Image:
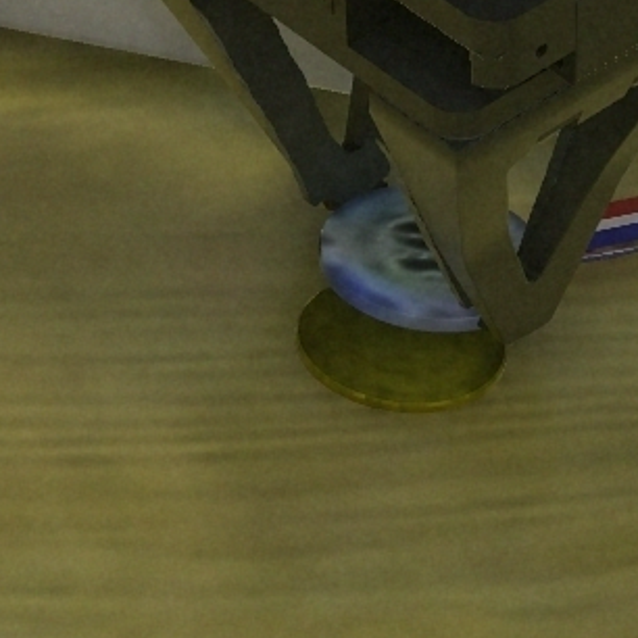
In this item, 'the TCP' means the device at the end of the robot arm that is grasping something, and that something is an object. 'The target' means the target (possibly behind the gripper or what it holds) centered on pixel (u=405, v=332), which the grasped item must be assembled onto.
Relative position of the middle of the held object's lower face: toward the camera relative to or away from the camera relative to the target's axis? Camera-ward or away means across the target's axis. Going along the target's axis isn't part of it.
away
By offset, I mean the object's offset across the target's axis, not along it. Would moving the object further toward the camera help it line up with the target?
Yes
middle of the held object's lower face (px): (431, 264)
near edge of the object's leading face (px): (420, 331)
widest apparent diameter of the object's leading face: 226 px
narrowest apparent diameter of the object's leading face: 133 px
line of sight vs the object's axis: 54°
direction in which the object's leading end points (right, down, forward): [-0.13, 0.81, 0.57]
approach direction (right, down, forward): [-0.15, 0.81, 0.56]
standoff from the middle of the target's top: 1.4 mm
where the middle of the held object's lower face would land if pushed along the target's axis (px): (430, 270)
